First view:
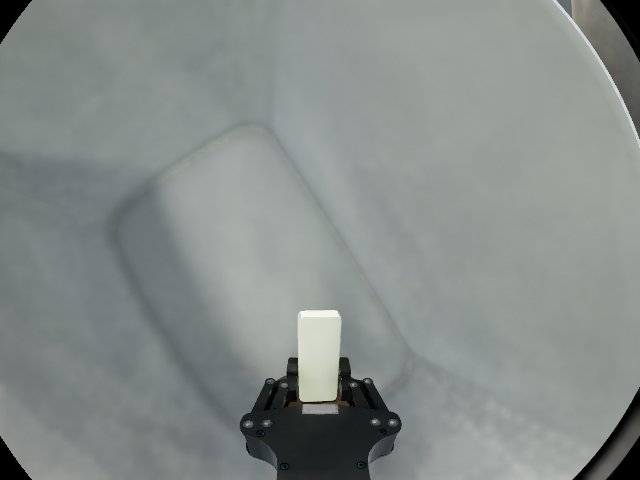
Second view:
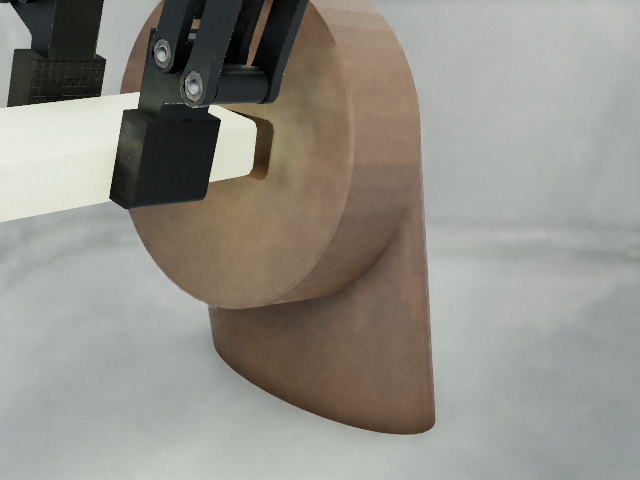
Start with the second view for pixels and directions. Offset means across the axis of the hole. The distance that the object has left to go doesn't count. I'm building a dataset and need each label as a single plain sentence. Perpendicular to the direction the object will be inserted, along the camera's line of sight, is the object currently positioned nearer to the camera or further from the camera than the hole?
It is positioned nearer to the camera.

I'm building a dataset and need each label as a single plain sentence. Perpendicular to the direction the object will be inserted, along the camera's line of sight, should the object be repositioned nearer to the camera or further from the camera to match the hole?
It should be repositioned further from the camera.

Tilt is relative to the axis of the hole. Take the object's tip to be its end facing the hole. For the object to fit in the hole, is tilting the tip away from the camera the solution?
Yes

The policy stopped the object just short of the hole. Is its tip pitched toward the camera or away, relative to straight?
Its tip is pitched toward the camera.

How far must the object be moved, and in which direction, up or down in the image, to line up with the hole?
1.9 mm down

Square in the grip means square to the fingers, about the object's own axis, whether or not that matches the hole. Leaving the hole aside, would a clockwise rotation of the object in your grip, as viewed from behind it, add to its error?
No

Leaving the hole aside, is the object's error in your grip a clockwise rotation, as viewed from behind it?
No

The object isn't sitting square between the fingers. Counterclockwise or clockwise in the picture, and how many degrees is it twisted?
Counterclockwise, 3°

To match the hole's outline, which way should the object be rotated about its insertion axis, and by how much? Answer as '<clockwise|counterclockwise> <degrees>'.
counterclockwise 5

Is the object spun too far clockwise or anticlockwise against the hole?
clockwise

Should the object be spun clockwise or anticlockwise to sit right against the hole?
anticlockwise

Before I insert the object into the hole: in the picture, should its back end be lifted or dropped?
Lifted

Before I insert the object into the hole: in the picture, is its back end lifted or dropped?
Dropped
